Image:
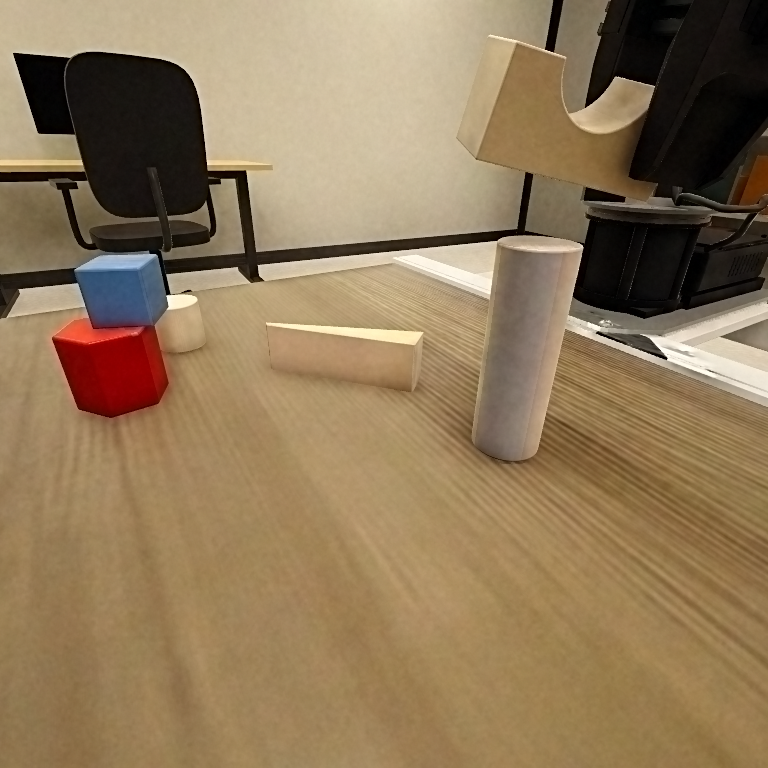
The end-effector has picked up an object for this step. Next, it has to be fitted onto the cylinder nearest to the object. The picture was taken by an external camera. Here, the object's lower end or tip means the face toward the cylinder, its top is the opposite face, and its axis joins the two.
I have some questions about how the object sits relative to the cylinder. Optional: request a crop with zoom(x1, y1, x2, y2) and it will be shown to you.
zoom(350, 0, 710, 360)
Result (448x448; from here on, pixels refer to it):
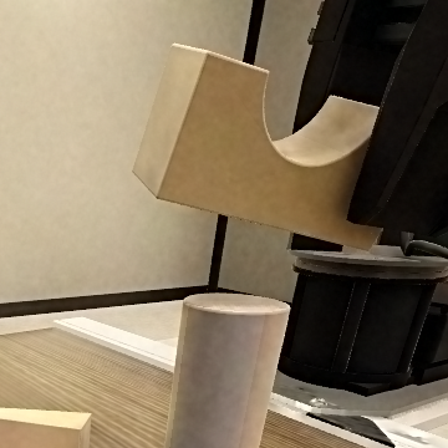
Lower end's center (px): (247, 210)
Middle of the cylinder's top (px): (235, 300)
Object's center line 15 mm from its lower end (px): (274, 149)
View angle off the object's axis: 82 degrees
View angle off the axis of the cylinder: 80 degrees
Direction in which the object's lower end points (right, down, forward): [-0.23, 0.75, 0.62]
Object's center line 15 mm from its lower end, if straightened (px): (258, 146)
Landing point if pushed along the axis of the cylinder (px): (231, 298)
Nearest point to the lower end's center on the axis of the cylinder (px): (252, 211)

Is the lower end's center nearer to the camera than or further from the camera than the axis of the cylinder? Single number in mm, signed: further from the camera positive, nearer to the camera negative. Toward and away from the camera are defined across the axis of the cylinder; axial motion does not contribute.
3

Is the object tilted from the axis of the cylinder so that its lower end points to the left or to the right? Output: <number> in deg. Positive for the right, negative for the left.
-15

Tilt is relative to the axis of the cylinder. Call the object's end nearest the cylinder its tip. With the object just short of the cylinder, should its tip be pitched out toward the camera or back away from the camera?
Out toward the camera

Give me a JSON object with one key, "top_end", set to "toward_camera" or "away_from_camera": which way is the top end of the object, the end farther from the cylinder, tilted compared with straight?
{"top_end": "toward_camera"}
